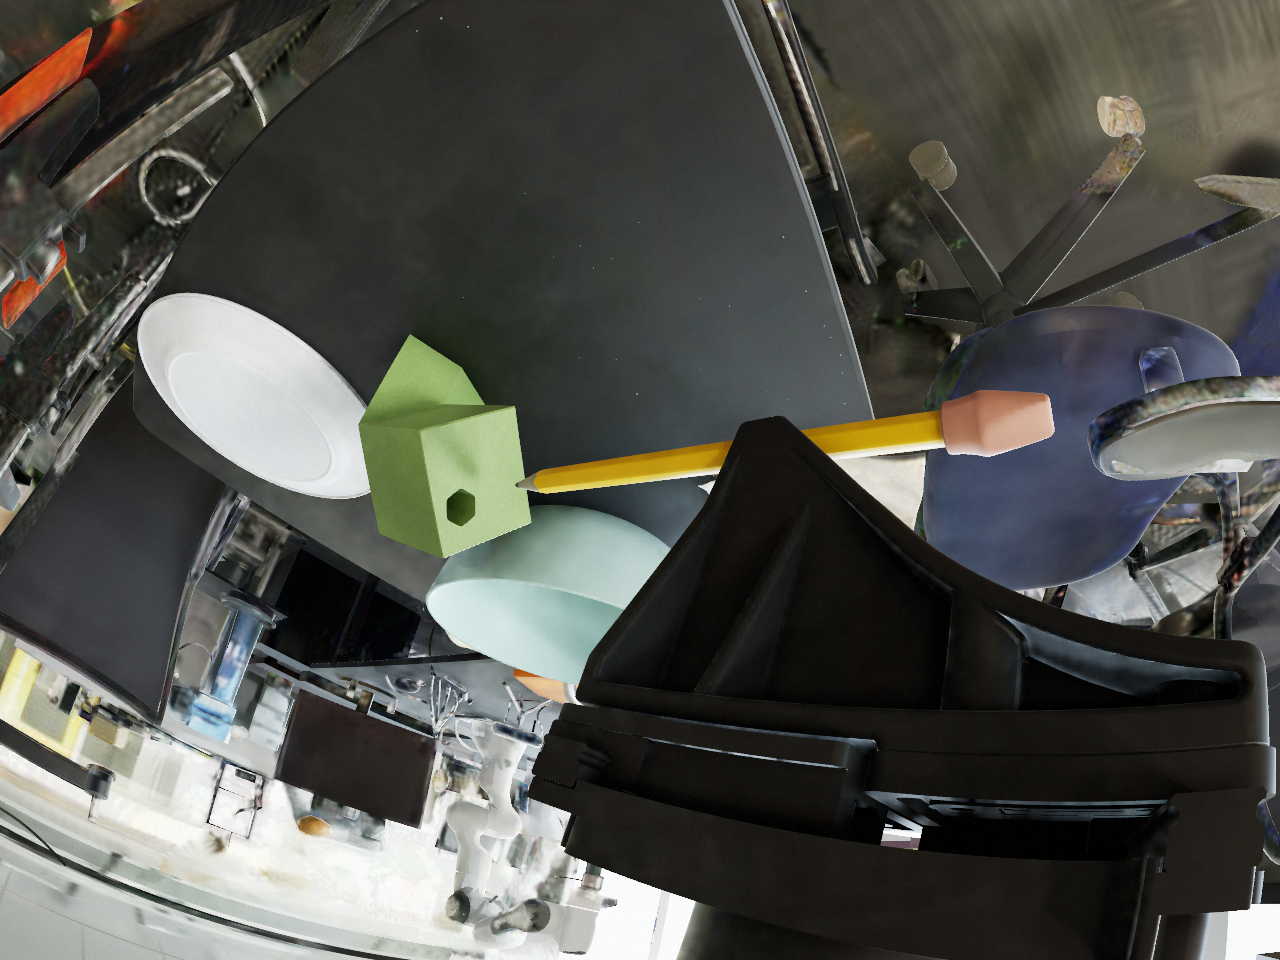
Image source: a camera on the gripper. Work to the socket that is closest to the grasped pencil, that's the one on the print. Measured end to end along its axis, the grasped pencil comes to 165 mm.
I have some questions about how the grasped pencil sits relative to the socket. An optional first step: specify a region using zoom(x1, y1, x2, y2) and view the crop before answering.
zoom(420, 400, 580, 560)
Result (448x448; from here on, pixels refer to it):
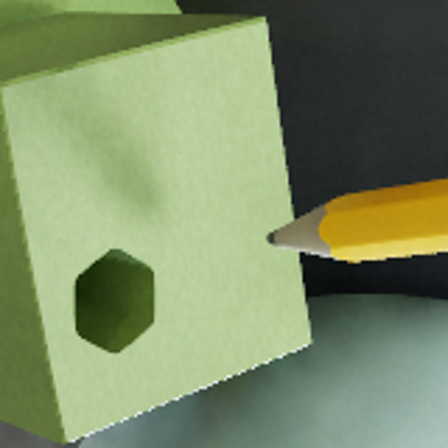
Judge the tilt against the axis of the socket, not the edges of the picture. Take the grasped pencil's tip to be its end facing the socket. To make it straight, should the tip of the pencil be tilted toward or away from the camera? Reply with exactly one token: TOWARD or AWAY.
TOWARD
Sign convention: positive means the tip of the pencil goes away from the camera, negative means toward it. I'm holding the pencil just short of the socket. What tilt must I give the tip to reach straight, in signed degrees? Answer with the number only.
-3.0
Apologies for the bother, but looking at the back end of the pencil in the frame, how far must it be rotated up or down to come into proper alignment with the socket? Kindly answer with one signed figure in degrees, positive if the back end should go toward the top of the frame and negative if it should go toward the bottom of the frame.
-10.8°
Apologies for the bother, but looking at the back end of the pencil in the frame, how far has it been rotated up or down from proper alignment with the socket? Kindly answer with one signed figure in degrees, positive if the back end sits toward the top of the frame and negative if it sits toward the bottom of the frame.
+10.8°
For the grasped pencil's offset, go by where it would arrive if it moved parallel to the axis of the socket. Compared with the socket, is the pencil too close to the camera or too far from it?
Too far
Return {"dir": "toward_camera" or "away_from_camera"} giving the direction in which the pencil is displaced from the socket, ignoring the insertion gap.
{"dir": "away_from_camera"}
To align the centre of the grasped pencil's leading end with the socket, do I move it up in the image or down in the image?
Down
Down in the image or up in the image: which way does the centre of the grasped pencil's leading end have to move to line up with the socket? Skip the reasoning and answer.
Down
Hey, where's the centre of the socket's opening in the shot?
(115, 301)
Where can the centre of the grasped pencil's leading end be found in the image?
(270, 239)
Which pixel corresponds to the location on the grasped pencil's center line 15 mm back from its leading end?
(348, 228)
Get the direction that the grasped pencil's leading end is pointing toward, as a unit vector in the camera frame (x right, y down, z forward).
[-0.75, 0.09, 0.65]
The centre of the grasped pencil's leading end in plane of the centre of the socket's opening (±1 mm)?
No
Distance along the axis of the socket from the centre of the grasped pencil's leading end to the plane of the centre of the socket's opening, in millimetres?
19 mm
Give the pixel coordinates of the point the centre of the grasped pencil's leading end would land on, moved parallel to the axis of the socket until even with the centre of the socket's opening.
(183, 223)
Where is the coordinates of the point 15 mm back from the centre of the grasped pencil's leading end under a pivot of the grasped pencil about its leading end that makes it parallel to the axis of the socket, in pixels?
(349, 253)
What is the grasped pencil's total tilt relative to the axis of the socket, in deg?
11.2 degrees
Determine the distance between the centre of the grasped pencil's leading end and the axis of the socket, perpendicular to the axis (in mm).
14 mm
